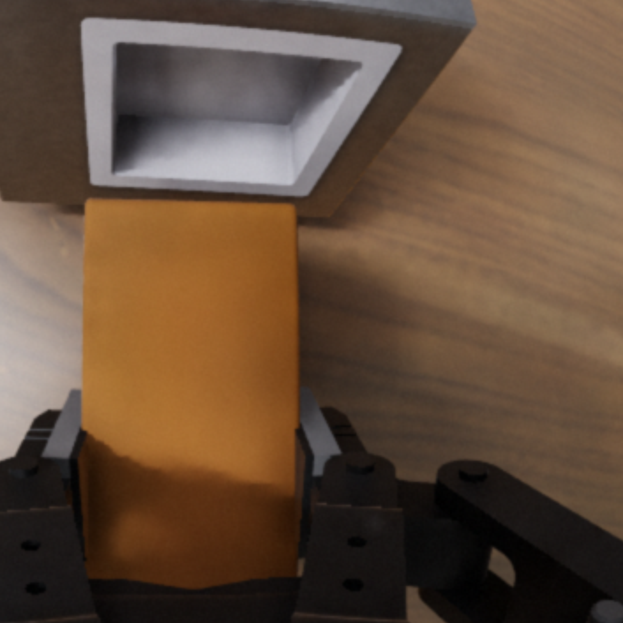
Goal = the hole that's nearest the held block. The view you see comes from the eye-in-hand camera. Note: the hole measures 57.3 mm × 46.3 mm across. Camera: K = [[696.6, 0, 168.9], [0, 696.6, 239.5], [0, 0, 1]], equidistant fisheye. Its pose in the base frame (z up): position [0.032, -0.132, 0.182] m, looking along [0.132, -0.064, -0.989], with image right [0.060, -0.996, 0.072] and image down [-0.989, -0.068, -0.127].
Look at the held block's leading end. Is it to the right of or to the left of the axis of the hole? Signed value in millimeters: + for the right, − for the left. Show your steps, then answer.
Leading end at (190, 224), hole at (219, 125)
Gap along the axis ≈ 15.6 mm
Pushed straight in, it lands at (191, 163)
Its miss has a component of 28.5 px to the left
Scale that way ≈ 4.41 px/mm
Offset = 28.5 / 4.41 = 6.5 mm
So: -6.5
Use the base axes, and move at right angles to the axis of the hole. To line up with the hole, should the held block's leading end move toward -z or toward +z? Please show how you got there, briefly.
Move to the right ≈ 6.5 mm, along [0.05, -0.99, 0.12]
Move away from the viewer ≈ -18.6 mm, along [-0.20, -0.13, -0.97]
z: 6.5 × 0.12 + -18.6 × -0.97 = 18.8 mm
So: +z
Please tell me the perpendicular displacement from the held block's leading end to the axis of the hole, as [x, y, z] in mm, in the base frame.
[4.0, -4.0, 18.9]
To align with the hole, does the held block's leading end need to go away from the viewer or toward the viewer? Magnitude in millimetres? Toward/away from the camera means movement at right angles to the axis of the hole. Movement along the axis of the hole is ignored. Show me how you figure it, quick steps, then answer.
Leading end at (190, 224), hole at (219, 125)
Gap along the axis ≈ 15.6 mm
Pushed straight in, it lands at (191, 163)
Its miss has a component of 37.3 px away from the viewer
Scale that way ≈ 2.0 px/mm
Offset = 37.3 / 2.0 = 18.6 mm
So: 18.6 mm toward
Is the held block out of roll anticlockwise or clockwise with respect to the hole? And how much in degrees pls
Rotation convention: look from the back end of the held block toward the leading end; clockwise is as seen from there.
6° anticlockwise
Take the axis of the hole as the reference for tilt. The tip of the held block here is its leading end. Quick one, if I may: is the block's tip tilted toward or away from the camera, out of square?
Toward
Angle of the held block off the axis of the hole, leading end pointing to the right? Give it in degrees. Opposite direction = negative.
+1
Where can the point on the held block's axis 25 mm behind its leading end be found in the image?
(187, 332)
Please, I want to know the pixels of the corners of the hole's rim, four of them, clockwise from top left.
(112, 41), (364, 62), (293, 185), (111, 175)
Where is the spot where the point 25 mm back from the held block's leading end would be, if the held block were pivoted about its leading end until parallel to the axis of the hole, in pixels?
(188, 330)
